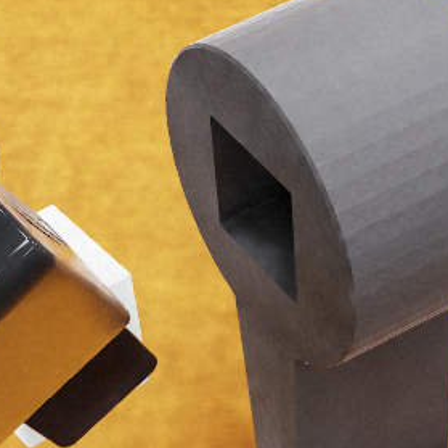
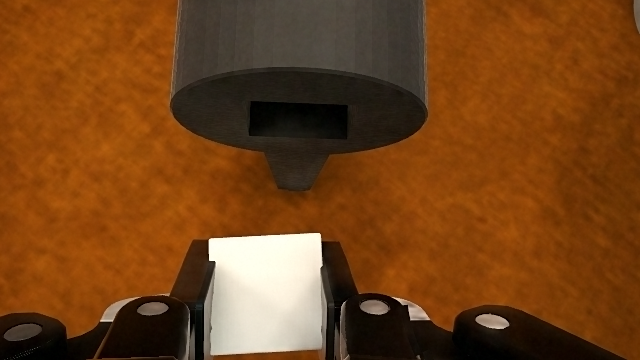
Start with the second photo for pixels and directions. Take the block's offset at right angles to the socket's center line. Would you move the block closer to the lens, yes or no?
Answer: Yes

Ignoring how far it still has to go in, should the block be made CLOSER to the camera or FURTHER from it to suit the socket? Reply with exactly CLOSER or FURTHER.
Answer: CLOSER

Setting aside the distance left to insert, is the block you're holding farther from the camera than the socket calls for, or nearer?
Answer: Farther

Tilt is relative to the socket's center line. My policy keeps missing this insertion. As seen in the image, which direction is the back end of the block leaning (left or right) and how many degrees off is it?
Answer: Right, 4 degrees

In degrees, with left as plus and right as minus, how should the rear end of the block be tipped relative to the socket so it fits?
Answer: +4°

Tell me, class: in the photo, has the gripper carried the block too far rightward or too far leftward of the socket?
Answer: It has carried it too far leftward.

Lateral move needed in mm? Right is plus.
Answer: 6.2 mm

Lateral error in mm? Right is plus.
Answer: -6.2 mm
